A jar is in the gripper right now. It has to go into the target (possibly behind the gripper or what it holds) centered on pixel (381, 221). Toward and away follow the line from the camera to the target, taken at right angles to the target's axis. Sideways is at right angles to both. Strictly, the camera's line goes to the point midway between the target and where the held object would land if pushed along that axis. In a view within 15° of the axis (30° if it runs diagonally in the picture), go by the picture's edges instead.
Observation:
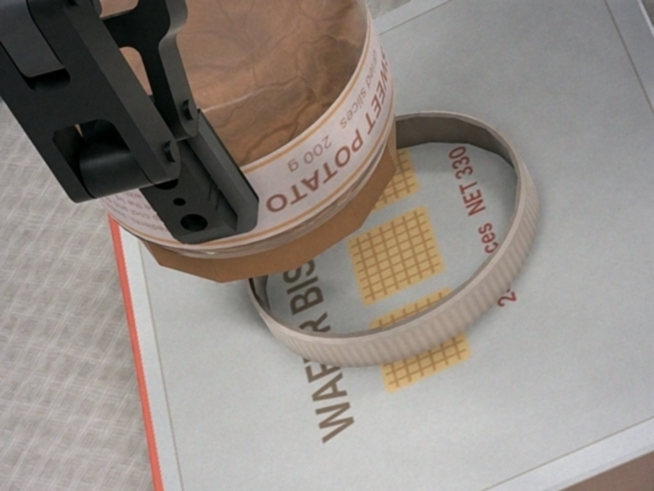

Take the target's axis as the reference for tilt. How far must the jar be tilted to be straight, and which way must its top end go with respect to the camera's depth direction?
7 degrees, top end away from the camera

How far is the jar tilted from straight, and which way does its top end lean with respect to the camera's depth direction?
7 degrees, top end toward the camera

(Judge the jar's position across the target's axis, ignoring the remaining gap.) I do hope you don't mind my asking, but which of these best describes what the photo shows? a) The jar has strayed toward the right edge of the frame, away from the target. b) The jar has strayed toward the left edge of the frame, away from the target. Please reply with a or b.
b

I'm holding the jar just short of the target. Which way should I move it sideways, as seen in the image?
Right.

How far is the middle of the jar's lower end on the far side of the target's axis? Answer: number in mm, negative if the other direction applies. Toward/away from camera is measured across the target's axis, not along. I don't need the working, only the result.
10.3

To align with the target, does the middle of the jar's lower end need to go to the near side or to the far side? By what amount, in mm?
10.3 mm to the near side

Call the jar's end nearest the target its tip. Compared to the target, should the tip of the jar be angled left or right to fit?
Right.

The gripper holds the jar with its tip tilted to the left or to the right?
The tip is tilted to the left.

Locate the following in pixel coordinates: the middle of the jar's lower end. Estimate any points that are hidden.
(260, 168)

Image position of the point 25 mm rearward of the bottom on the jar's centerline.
(232, 105)

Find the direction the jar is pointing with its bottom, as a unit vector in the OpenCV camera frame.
[0.27, 0.62, 0.73]

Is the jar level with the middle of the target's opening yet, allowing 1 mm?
No

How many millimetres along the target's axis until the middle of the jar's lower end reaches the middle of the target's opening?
28.3 mm

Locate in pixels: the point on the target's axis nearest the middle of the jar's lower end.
(340, 149)

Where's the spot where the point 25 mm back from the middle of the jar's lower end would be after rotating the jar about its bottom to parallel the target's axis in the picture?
(220, 103)

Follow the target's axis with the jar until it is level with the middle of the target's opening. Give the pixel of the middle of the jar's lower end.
(304, 238)
